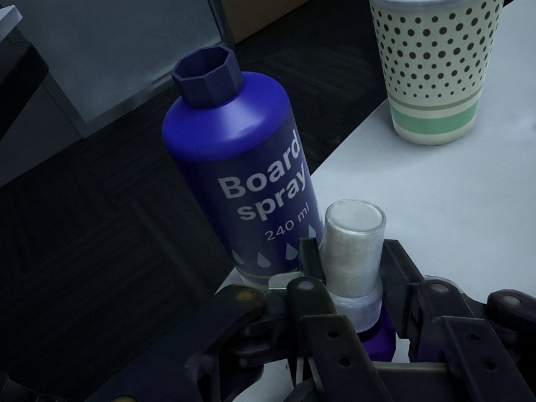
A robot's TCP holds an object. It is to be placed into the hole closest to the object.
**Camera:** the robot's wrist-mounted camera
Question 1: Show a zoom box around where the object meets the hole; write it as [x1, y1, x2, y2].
[230, 162, 470, 402]
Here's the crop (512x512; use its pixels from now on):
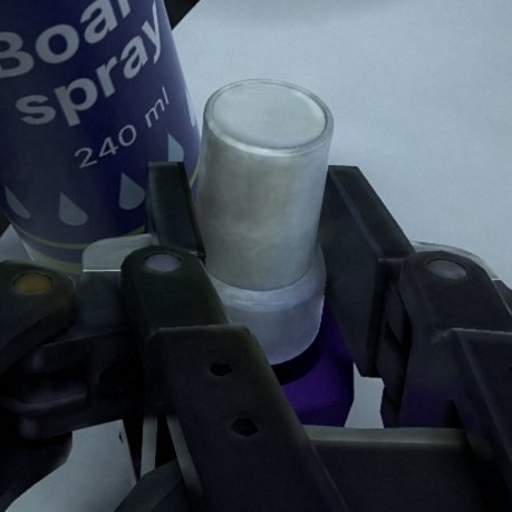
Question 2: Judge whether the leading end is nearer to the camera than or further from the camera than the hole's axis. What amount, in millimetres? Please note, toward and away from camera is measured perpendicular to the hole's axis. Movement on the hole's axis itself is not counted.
1.4 mm further
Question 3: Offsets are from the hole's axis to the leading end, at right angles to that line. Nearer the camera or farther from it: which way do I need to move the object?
Nearer the camera.
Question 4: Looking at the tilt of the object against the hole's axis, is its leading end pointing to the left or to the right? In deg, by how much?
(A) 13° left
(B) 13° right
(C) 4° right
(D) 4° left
C
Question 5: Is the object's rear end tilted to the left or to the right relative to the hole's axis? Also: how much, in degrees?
4° left
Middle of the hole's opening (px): [246, 321]
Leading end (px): [244, 307]
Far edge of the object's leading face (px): [256, 256]
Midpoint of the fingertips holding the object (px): [246, 208]
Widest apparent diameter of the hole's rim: 161 px
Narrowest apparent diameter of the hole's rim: 117 px
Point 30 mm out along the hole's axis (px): [272, 208]
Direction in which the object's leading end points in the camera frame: [0.01, 0.83, 0.56]
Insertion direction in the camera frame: [-0.05, 0.82, 0.58]
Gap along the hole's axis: 2.1 mm
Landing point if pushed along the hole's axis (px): [242, 314]
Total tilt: 4°
